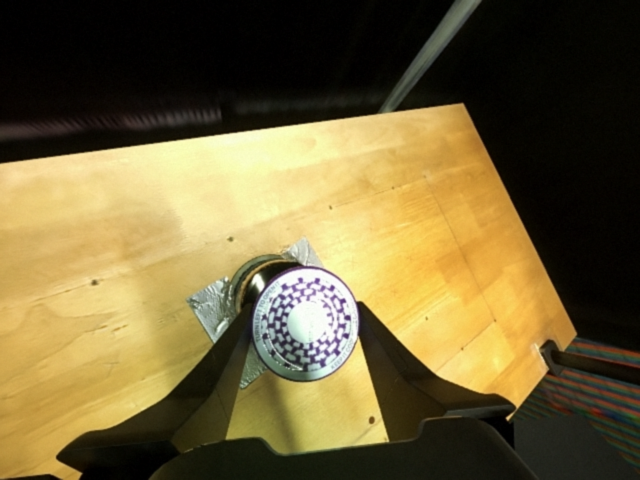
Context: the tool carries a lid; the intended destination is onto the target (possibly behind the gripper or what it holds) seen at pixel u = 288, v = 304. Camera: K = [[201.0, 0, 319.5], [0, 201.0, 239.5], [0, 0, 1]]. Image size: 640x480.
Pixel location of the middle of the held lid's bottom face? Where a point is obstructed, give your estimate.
[306, 319]
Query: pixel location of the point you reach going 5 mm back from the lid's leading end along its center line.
[307, 321]
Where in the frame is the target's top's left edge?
[241, 305]
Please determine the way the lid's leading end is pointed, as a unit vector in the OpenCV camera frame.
[-0.13, 0.17, 0.98]
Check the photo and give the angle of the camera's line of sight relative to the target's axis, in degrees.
11 degrees
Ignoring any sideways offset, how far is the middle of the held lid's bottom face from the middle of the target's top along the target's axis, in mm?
Hard to tell from nearly end-on: roughly 5 to 21 mm. A side view would help.
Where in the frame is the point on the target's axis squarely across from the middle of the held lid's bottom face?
[292, 306]
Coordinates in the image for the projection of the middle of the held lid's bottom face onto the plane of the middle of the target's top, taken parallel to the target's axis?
[300, 315]
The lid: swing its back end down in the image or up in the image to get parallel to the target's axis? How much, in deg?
Up, 3 degrees
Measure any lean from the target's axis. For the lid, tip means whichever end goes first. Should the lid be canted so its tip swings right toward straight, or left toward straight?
Left
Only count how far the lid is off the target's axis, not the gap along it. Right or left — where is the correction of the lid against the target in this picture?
Left
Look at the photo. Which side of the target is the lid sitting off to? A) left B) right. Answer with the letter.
B
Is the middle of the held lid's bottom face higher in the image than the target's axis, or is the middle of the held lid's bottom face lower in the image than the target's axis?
Lower
